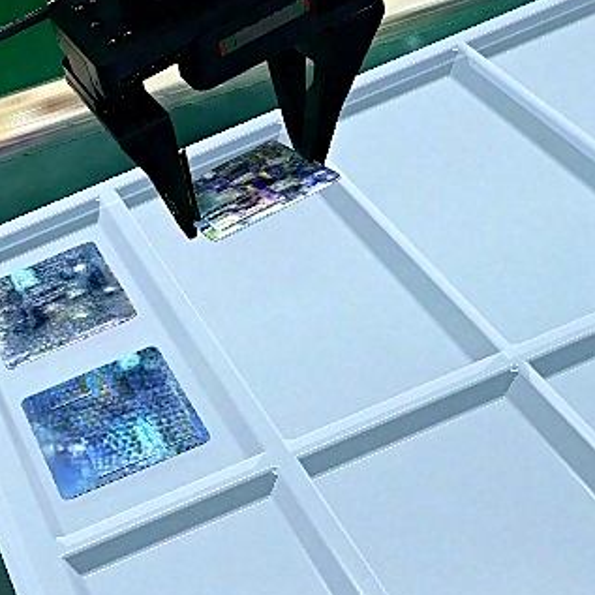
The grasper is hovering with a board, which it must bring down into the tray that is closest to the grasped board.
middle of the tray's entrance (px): (283, 258)
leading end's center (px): (245, 188)
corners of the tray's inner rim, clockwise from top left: (113, 188), (281, 118), (504, 350), (285, 443)
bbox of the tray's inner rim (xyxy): [113, 118, 504, 443]
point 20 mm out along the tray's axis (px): (284, 224)
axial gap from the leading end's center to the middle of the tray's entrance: 0.0207 m
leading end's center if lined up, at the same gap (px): (284, 222)
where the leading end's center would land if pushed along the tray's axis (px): (246, 224)
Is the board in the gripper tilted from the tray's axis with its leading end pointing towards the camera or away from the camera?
towards
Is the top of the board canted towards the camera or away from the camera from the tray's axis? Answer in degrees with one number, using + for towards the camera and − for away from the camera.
-15
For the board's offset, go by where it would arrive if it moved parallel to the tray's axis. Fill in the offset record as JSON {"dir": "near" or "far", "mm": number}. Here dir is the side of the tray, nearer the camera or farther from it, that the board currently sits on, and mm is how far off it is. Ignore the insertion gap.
{"dir": "far", "mm": 23.2}
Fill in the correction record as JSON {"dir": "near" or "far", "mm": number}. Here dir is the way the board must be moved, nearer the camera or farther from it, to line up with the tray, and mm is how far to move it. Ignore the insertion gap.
{"dir": "near", "mm": 23.2}
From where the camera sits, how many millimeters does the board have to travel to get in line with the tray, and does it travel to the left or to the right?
15.9 mm, to the right
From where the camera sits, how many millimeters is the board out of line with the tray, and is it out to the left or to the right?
15.9 mm, to the left
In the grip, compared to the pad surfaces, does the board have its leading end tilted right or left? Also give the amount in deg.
Can't tell exactly from this view: somewhere between 46 deg left and 26 deg right. I'd look again from closer, or from another side.
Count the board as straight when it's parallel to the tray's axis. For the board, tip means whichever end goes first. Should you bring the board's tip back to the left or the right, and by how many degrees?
The left, 14°
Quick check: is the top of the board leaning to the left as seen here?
Yes.
